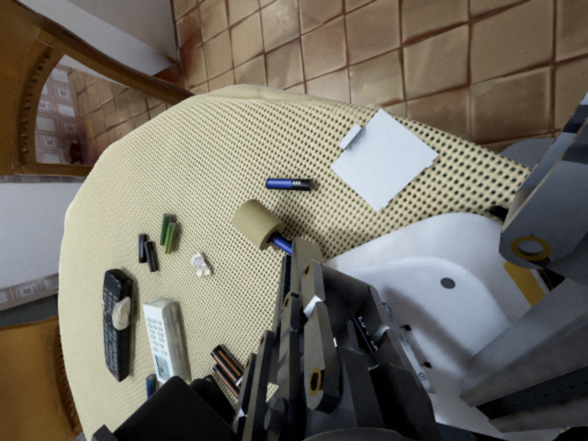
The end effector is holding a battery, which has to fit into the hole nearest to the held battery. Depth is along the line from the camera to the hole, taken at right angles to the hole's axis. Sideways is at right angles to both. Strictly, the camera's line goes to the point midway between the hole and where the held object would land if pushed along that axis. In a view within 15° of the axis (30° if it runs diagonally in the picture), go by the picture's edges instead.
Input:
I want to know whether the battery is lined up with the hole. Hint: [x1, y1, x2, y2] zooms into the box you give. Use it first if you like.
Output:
[230, 190, 330, 290]
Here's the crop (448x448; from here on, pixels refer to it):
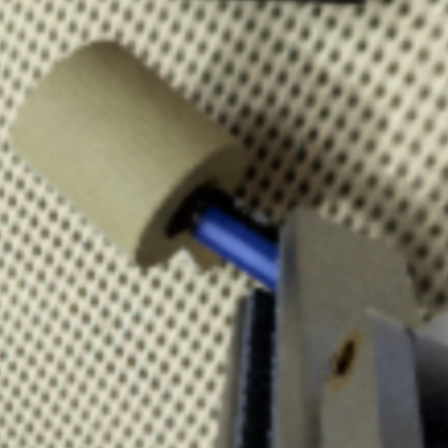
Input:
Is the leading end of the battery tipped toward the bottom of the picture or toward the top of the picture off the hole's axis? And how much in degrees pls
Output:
Down, 8°
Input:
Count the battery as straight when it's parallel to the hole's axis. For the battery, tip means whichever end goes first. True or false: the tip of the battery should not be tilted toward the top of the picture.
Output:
False
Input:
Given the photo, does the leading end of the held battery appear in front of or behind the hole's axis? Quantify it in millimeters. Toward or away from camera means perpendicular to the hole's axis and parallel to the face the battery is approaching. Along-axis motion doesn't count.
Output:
Unclear from this view: probably between 5 mm in front and 5 mm behind. A closer look or another angle would help.
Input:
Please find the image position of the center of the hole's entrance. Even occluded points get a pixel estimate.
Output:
(193, 207)
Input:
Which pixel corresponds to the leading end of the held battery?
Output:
(202, 210)
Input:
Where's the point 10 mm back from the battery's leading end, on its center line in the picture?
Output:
(247, 239)
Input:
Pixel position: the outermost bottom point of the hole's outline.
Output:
(167, 237)
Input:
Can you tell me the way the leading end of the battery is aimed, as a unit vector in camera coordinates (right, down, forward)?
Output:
[-0.83, -0.52, 0.20]
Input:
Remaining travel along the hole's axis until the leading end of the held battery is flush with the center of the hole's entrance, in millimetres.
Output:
2 mm
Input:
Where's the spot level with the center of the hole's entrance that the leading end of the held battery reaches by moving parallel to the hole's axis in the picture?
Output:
(195, 204)
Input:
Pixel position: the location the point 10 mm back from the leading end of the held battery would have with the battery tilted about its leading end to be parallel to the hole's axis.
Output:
(242, 245)
